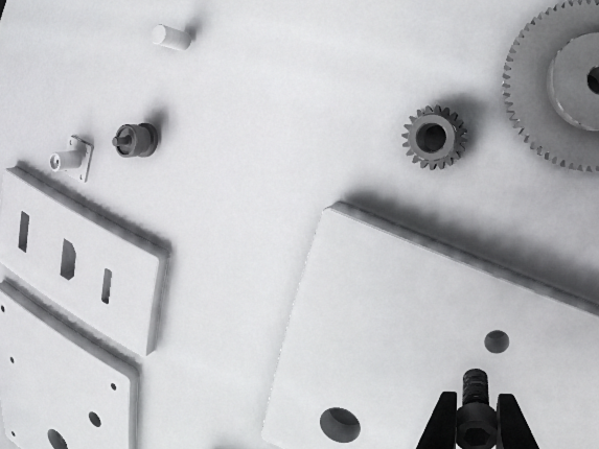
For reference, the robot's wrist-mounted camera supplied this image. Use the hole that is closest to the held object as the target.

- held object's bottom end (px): [475, 377]
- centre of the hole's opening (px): [497, 341]
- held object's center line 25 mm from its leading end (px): [476, 429]
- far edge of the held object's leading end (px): [476, 387]
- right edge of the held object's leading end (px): [487, 376]
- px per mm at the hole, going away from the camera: 2.5
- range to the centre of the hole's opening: 17.9 cm
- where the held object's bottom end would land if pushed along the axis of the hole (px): [474, 346]
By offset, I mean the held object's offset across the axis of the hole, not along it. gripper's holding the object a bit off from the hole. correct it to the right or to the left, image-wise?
to the right
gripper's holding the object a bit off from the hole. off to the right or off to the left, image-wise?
to the left
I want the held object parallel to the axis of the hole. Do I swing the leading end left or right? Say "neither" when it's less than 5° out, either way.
neither
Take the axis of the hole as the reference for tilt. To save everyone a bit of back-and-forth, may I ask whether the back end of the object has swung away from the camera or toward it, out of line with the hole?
Away
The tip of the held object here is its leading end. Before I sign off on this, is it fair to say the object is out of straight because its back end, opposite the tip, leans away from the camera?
Yes
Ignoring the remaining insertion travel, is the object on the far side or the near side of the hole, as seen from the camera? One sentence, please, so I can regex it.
It is on the far side.
